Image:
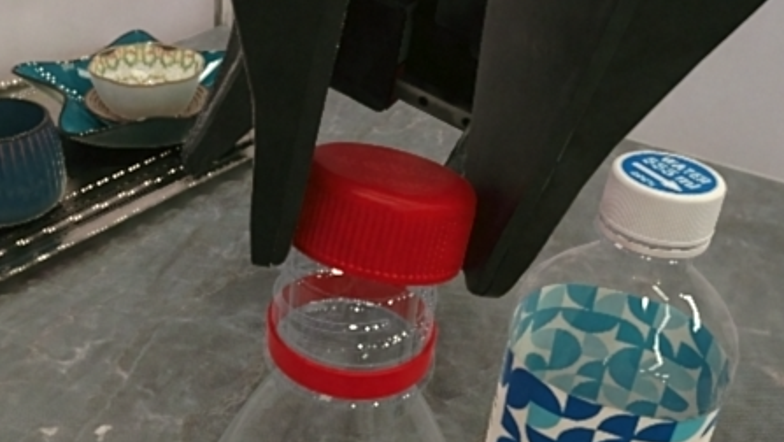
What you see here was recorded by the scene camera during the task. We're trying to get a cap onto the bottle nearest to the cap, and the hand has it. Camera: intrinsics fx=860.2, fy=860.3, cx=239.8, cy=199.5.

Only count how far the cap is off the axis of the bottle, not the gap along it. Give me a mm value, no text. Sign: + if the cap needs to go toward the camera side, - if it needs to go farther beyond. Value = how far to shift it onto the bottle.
-1.2
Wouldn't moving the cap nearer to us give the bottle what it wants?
No
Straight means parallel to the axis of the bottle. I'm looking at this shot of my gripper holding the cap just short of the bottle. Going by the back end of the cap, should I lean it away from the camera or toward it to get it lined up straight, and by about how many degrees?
Toward the camera, 11°
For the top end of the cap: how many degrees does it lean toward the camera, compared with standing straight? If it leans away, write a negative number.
-11°
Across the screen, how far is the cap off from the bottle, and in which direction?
1.8 mm to the right
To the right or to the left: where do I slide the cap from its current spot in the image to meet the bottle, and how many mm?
To the left, 1.8 mm
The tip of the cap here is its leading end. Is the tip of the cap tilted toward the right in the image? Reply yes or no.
no
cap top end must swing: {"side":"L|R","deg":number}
{"side":"L","deg":7}
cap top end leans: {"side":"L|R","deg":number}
{"side":"R","deg":7}
